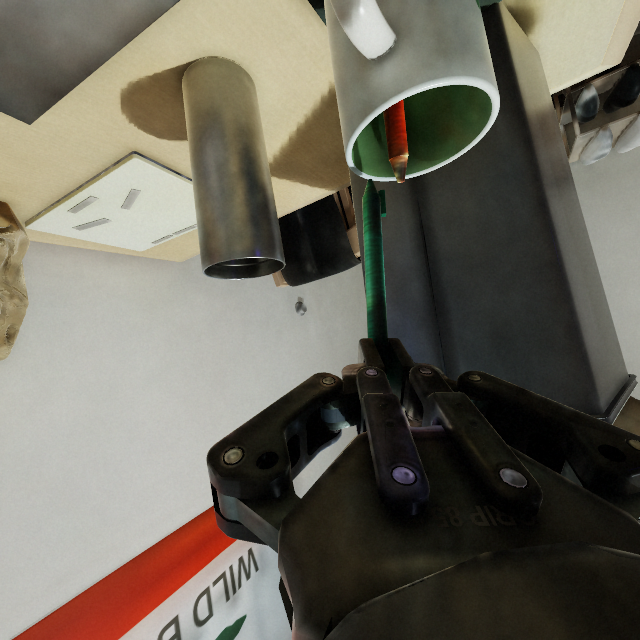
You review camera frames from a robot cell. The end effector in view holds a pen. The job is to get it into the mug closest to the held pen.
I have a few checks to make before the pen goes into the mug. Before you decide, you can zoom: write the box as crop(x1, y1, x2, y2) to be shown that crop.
crop(190, 0, 520, 330)
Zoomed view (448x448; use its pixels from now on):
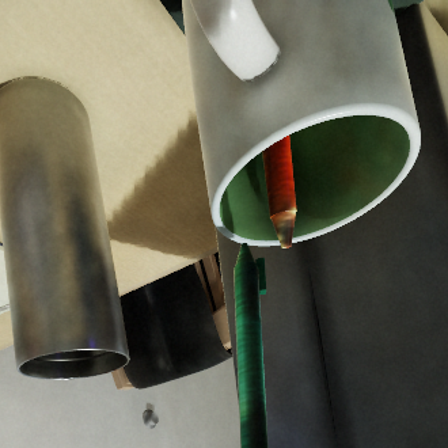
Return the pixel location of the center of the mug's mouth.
(308, 193)
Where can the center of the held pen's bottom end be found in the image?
(244, 244)
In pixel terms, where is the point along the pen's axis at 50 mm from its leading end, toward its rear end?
(249, 337)
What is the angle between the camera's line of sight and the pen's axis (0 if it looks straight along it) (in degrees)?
51°
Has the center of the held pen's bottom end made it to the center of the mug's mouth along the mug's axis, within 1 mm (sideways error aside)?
No
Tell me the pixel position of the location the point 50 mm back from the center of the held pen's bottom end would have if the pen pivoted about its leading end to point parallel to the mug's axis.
(261, 343)
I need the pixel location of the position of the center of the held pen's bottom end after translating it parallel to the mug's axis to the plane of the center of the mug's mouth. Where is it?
(242, 233)
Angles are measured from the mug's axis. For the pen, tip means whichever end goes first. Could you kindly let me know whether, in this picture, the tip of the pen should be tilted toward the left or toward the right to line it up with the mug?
The tip should be tilted toward the left.
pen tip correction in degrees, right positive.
-5
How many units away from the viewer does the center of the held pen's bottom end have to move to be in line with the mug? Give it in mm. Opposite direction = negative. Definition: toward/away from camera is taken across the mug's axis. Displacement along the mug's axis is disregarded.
-15
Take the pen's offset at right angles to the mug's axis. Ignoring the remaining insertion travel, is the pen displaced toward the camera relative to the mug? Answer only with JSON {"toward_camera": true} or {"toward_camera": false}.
{"toward_camera": false}
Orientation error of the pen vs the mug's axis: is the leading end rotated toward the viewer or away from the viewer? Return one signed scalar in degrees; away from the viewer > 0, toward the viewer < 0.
+13
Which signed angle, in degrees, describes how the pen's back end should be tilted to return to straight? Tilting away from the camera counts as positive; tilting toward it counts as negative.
+13°
